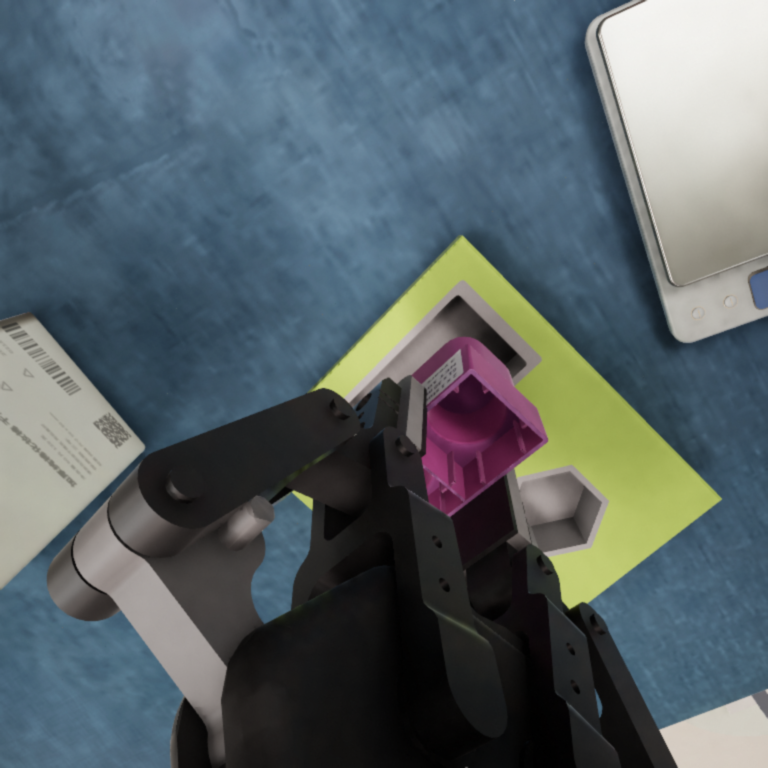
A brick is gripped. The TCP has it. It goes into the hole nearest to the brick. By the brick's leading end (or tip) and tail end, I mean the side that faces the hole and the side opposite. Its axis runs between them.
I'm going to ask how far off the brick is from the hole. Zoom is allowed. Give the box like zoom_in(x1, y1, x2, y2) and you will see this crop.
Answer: zoom_in(280, 290, 590, 600)
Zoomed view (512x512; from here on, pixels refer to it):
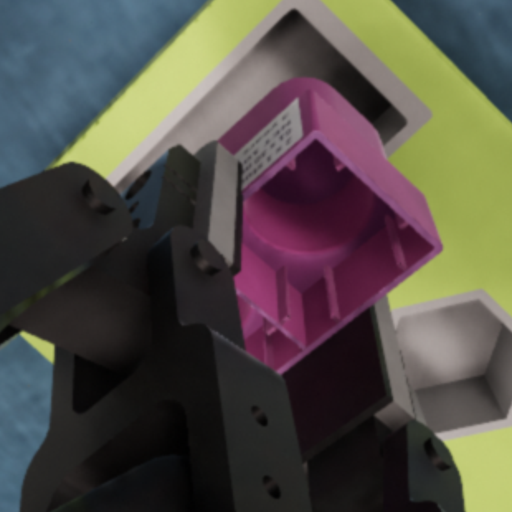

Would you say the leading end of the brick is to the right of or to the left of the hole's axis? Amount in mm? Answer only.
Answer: 0.5 mm right

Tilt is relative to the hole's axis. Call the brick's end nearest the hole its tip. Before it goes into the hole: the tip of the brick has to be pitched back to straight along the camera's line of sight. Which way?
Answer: Away from the lens

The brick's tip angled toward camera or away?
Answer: toward

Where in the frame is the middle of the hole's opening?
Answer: x=244, y=168

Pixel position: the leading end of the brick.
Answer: x=247, y=198

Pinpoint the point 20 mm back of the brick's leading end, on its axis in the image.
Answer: x=247, y=248

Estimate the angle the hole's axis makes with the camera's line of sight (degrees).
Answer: 15

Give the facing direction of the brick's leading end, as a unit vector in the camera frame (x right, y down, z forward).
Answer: [0.07, -0.43, 0.90]

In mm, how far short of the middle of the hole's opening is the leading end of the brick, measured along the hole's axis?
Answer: 22.5 mm

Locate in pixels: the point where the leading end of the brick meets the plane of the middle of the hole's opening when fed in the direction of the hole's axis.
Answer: x=247, y=169

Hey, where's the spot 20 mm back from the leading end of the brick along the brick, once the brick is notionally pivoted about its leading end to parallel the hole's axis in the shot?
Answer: x=246, y=229
